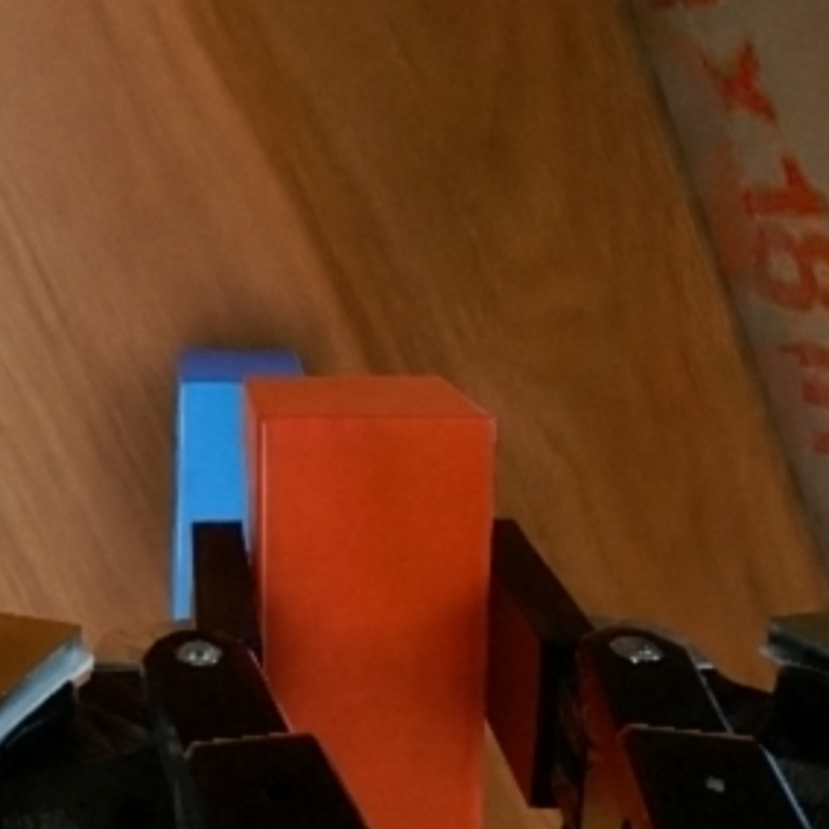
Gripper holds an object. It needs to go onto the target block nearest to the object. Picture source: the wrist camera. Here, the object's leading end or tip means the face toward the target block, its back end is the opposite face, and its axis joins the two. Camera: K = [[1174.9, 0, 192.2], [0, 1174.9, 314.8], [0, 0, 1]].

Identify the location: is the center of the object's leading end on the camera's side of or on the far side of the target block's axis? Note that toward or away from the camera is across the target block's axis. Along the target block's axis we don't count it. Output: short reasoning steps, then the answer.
Leading end at x=338, y=573, target block at x=239, y=511
Gap along the axis ≈ 86.1 mm
Pushed straight on, it lands at x=289, y=403
Its miss has a component of 96.2 px towards the camera
Scale that way ≈ 4.25 px/mm
Offset = 96.2 / 4.25 = 22.6 mm
Answer: Camera's side
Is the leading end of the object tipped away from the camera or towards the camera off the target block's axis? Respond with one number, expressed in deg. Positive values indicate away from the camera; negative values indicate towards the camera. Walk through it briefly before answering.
Leading end at x=338, y=573
20 mm back along its center line: x=359, y=624
If it were straight, that would be at x=358, y=638
The difference has a component of 13.5 px towards the camera
At about 6.91 px/mm, that's 13.5 / 6.91 = 2.0 mm
Its back end leans asin(2.0 / 20) = 6° that way, so its leading end points away from the camera
Answer: 6
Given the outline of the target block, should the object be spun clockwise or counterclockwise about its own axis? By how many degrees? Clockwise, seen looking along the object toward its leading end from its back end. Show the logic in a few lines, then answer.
Across its leading end, its midline runs from x=240, y=573 to x=436, y=572
Matched to the target block, that would run from x=240, y=571 to x=436, y=575
So it's rolled about 2° counterclockwise
Answer: Clockwise, 2 deg
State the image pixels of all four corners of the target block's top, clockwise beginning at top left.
x=177, y=379, x=310, y=383, x=297, y=635, x=171, y=632
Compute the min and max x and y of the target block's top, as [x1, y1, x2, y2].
[171, 379, 310, 635]
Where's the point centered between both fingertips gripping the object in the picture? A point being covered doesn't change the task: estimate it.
x=346, y=583
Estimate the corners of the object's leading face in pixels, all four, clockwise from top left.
x=241, y=375, x=442, y=374, x=431, y=762, x=239, y=764
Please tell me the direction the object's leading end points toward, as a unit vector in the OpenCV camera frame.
[-0.01, -0.12, 0.99]
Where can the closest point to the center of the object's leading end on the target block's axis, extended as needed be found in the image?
x=263, y=725
